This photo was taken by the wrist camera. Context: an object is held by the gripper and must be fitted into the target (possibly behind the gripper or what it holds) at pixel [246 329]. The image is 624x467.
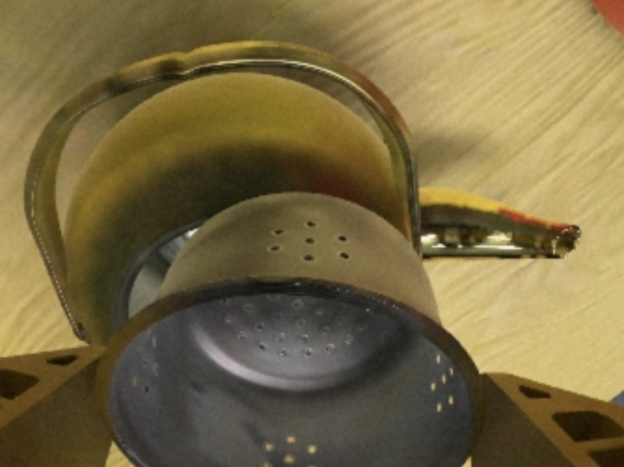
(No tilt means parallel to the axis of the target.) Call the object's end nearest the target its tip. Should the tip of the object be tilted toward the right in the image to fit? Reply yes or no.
no
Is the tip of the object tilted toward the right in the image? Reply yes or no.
yes
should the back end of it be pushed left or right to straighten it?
right
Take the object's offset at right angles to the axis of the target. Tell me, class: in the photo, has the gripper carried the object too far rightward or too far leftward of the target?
It has carried it too far rightward.
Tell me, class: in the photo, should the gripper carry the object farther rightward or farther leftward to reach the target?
It should carry it farther leftward.
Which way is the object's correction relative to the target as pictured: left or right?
Left
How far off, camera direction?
19.2 mm too close to the camera.
